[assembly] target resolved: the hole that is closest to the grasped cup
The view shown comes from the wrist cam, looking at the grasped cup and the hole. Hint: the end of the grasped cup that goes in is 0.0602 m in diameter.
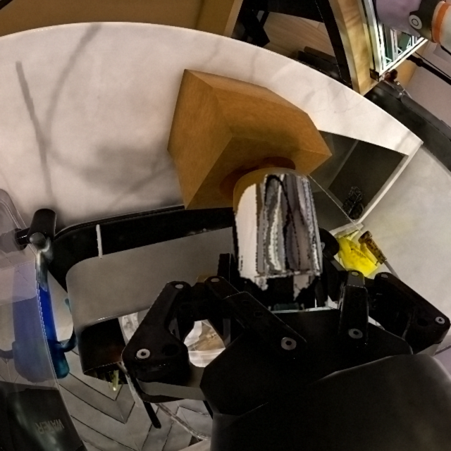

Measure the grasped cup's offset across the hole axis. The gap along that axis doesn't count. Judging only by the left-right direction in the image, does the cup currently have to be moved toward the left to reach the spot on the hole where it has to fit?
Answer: Yes
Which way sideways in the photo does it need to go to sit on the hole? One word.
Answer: left
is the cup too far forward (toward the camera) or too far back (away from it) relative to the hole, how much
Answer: too far forward, 6 mm
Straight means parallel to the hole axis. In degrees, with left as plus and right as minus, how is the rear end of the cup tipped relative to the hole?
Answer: +15°
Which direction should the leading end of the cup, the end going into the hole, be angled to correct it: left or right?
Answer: left
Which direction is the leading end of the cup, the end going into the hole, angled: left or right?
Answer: right
